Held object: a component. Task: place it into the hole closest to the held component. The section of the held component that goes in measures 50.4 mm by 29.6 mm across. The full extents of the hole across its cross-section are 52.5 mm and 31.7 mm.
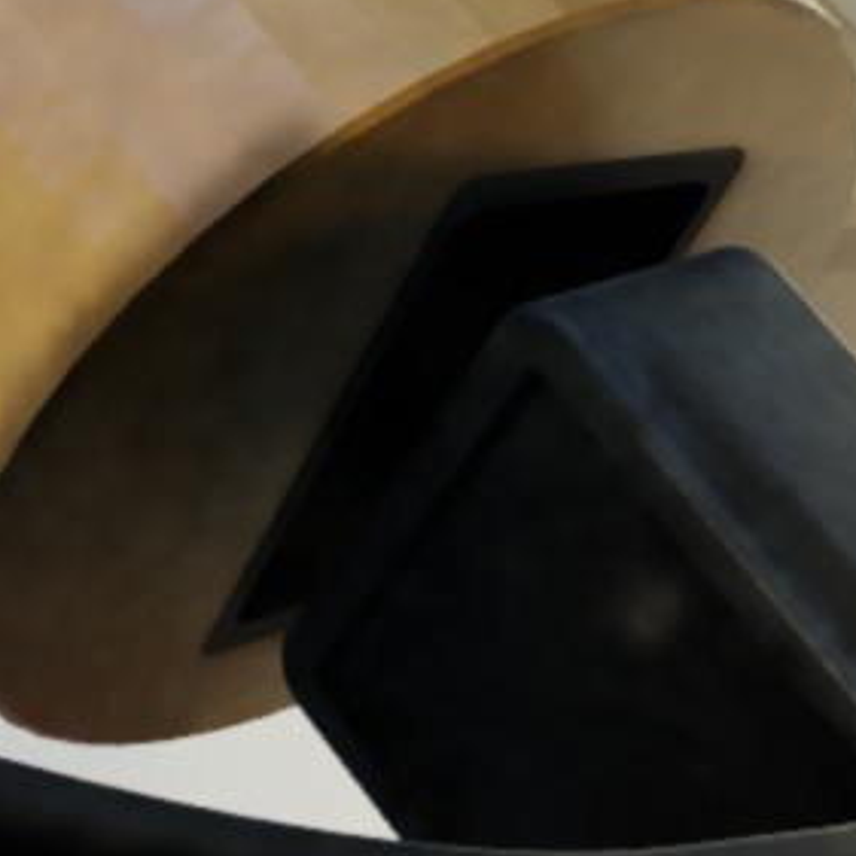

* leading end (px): (498, 439)
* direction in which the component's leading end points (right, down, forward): [-0.65, -0.74, 0.19]
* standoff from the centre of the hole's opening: 8 mm

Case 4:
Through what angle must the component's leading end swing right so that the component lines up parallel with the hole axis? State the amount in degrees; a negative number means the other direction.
1
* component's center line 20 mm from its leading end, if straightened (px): (637, 611)

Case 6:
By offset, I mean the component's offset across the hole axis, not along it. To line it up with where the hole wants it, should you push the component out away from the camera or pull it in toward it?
Push out
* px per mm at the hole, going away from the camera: 4.6
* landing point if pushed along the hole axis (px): (446, 374)

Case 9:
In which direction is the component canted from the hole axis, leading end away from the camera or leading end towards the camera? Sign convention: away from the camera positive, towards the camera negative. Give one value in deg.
-5
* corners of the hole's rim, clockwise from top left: (460, 212), (718, 178), (481, 547), (230, 627)
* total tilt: 5°
